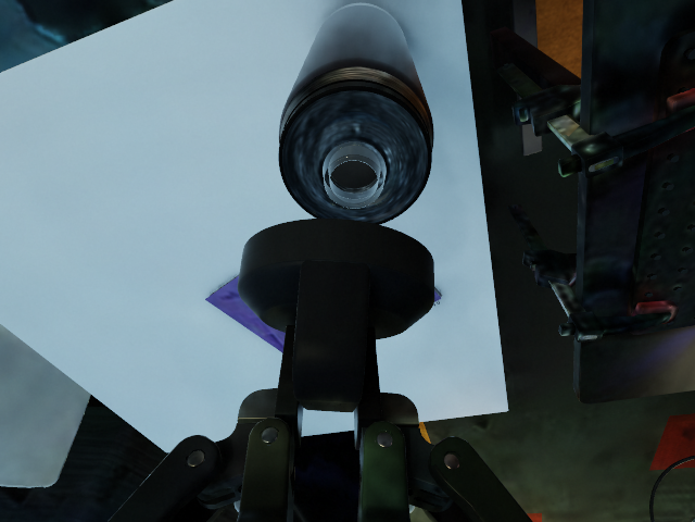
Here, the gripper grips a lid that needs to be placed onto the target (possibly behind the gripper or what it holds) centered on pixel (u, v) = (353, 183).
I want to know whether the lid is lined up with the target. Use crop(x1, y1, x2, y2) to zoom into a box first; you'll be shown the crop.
crop(150, 90, 540, 480)
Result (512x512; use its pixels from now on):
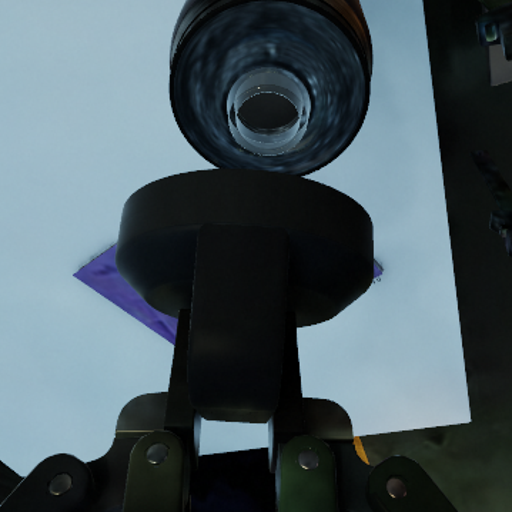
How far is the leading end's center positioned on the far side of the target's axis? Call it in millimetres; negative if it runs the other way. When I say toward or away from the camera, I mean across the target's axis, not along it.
13.2
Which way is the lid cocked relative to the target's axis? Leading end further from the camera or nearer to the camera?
Nearer
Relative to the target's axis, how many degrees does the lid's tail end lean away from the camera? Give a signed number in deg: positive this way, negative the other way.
26
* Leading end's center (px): x=247, y=230
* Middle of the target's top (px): x=267, y=122
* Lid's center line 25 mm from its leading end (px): x=242, y=310
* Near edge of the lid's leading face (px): x=250, y=168
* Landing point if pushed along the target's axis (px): x=253, y=153
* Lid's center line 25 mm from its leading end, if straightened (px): x=242, y=290
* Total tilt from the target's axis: 26 deg
